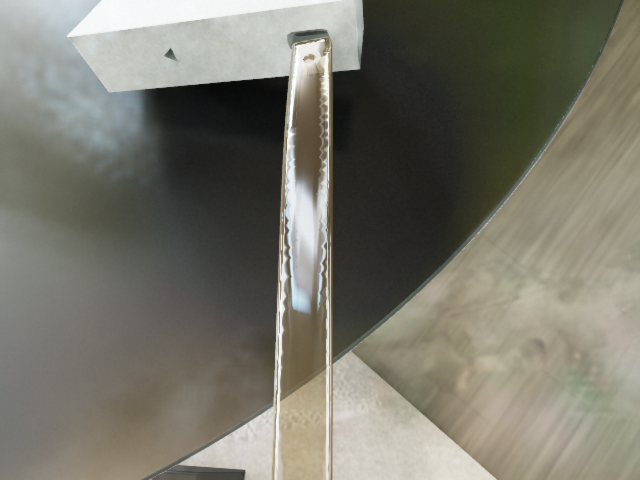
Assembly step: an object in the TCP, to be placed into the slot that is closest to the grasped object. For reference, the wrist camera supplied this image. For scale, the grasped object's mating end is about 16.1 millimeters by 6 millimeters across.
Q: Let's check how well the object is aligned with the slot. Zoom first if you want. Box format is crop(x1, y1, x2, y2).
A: crop(250, 0, 380, 130)
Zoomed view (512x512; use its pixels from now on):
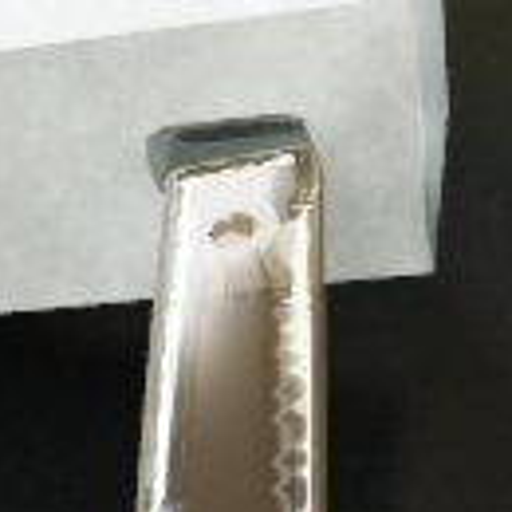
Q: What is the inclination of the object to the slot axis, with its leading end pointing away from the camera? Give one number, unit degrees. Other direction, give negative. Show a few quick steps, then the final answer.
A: If it were straight, the object would be seen about 29° from end-on
It's seen about 32° from end-on
Its back end leans 32 - 29 = 3° farther from the camera, so its leading end points closer to the camera
So: -3
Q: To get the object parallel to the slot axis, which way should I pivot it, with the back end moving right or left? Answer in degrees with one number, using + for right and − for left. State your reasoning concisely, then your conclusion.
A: Leading end at x=244, y=174
30 mm back along its center line: x=238, y=377
If it were straight, that would be at x=201, y=355
The difference has a component of 41.4 px right
At about 11.4 px/mm, that's 41.4 / 11.4 = 3.6 mm
Its back end leans asin(3.6 / 30) = 7° that way, so its leading end points left
So: -7
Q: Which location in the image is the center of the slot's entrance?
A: x=229, y=156
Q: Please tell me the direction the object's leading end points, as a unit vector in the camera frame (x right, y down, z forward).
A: [0.01, -0.88, 0.47]
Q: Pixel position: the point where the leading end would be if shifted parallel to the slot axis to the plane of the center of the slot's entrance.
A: x=246, y=164
